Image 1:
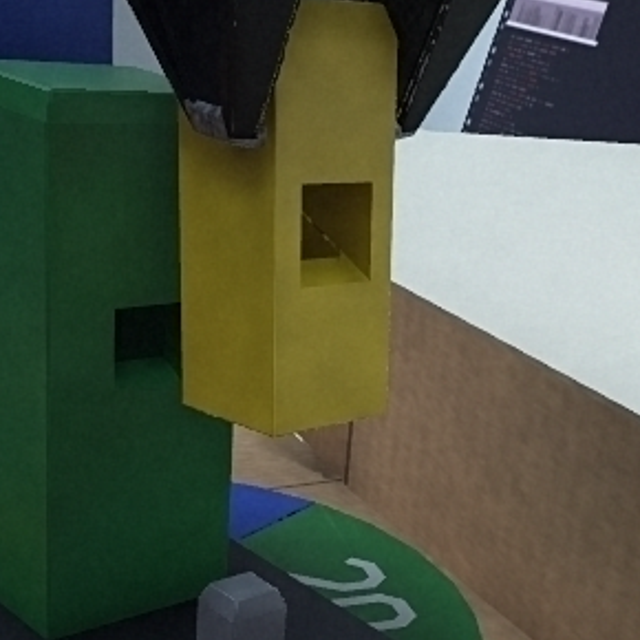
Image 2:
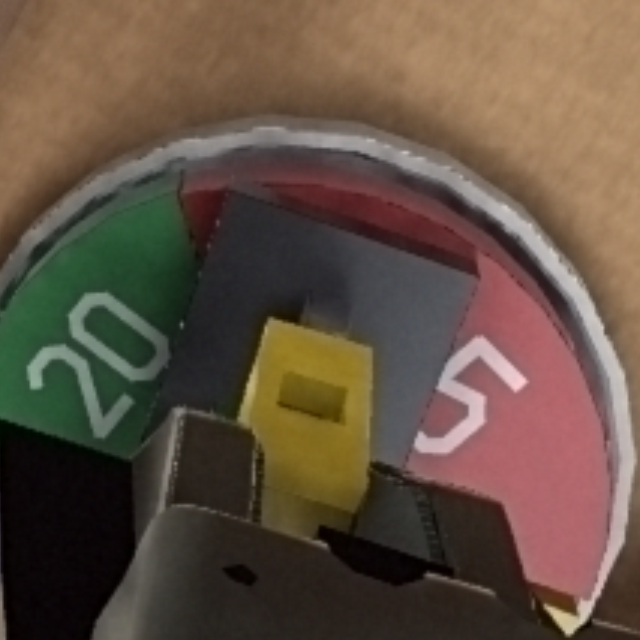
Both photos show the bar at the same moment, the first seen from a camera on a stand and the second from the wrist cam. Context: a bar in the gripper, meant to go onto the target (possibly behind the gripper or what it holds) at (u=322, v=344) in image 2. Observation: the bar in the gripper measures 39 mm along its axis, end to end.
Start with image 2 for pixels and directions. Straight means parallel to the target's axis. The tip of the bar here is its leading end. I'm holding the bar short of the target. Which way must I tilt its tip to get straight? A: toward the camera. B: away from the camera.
B

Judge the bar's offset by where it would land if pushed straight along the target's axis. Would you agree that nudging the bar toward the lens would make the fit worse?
Yes

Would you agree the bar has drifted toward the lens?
Yes

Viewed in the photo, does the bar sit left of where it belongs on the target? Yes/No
Yes

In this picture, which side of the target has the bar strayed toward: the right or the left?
It has strayed toward the left.

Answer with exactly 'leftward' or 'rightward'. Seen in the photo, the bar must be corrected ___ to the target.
rightward

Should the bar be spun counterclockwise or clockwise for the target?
Clockwise

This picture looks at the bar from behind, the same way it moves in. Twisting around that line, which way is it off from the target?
Counterclockwise.

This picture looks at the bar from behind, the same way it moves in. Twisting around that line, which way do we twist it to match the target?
Clockwise.
